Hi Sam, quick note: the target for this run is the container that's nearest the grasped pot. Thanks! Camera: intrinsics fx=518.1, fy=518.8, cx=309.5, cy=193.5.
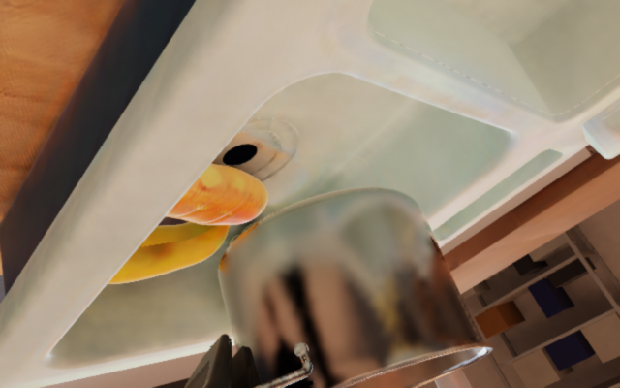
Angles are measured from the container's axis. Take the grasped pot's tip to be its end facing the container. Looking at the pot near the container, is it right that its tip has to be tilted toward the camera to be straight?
Yes
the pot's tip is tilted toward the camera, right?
no
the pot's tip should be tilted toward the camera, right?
yes
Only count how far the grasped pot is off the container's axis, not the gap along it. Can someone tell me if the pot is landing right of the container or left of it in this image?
It's landing right of it.
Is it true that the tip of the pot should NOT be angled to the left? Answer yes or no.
no
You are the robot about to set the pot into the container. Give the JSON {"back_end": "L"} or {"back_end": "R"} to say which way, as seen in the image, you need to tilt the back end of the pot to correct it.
{"back_end": "R"}
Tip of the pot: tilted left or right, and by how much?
Right by 6°
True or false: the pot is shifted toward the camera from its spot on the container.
True
